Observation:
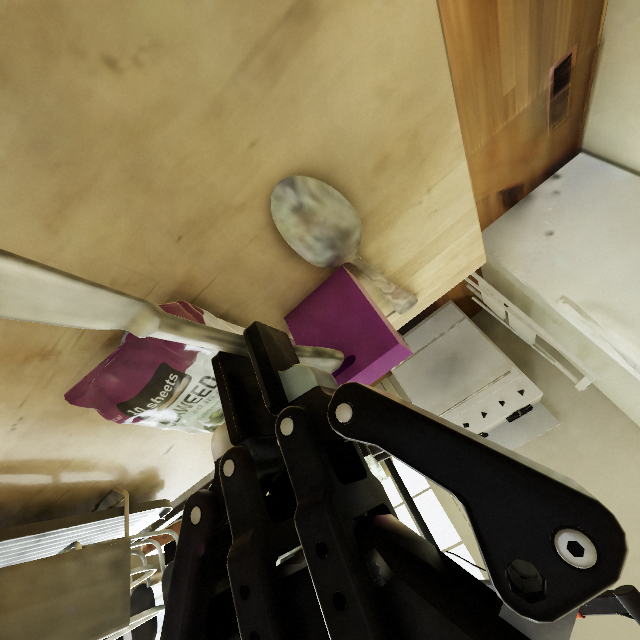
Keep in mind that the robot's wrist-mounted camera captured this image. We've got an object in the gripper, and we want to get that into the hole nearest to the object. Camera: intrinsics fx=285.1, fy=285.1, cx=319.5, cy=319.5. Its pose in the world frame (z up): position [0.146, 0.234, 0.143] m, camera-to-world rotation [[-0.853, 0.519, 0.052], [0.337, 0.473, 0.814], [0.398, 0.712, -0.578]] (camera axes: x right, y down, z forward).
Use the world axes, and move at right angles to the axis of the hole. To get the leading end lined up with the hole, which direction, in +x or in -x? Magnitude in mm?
-x, 1 mm
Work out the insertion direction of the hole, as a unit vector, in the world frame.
[-0.27, 0.96, 0.00]
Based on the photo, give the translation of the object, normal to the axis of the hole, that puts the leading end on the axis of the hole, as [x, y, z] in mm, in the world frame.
[-1.4, -0.4, 1.5]
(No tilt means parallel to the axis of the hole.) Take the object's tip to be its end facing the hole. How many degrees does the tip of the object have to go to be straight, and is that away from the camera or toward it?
3°, toward the camera
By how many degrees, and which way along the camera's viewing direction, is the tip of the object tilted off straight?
3° away from the camera
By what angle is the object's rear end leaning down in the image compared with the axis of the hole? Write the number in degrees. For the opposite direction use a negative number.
3
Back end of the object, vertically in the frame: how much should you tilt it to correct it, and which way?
3°, up
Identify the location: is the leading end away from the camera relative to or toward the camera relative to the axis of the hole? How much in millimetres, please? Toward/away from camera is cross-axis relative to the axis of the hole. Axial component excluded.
Away, 2 mm
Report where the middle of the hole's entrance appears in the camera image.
(339, 368)
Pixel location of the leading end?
(335, 367)
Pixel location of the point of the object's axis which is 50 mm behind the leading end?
(286, 356)
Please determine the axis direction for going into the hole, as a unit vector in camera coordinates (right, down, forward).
[0.56, 0.31, 0.77]
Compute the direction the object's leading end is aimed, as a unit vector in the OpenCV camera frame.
[0.53, 0.25, 0.81]
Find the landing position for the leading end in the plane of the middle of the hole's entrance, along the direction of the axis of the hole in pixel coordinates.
(336, 368)
